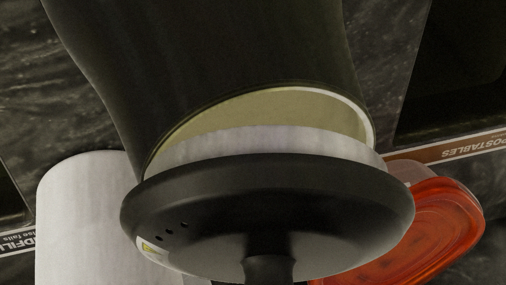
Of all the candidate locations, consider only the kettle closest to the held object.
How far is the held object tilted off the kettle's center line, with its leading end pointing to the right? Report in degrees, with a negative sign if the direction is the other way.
+16
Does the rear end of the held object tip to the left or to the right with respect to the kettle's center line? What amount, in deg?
16° left
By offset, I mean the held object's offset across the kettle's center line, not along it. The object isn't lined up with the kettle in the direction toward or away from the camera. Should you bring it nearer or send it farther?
Farther
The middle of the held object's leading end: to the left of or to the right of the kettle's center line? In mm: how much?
0 mm
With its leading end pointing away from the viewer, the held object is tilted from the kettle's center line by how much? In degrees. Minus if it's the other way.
-10
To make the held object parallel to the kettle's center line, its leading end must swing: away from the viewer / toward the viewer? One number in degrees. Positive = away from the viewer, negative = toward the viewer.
+10
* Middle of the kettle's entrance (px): (262, 176)
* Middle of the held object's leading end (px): (265, 184)
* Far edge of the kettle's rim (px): (281, 230)
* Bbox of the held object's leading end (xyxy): [144, 123, 387, 225]
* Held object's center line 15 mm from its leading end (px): (267, 234)
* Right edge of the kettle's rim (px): (369, 139)
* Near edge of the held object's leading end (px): (237, 125)
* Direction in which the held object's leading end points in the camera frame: [-0.02, -0.88, 0.48]
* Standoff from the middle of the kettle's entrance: 17 mm
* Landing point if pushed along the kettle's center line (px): (250, 141)
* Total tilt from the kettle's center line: 19°
